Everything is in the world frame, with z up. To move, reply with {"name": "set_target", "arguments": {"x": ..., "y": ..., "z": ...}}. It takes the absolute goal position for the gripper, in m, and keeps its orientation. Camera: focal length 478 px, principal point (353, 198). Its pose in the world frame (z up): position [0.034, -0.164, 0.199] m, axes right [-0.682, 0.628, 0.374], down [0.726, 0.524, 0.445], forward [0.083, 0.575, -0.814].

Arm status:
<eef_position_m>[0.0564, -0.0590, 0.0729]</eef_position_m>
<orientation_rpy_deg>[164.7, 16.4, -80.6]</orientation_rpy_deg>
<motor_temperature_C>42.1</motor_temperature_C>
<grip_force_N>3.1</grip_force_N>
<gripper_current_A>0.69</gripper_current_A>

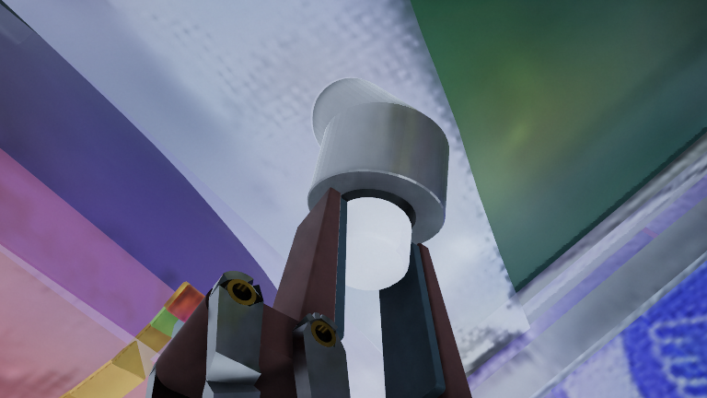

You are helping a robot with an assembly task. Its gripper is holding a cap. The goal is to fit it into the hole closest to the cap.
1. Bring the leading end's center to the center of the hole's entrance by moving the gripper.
{"name": "set_target", "arguments": {"x": 0.0527, "y": -0.0566, "z": 0.0659}}

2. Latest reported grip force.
3.1 N

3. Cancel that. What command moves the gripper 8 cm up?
{"name": "set_target", "arguments": {"x": 0.0564, "y": -0.0590, "z": 0.1529}}
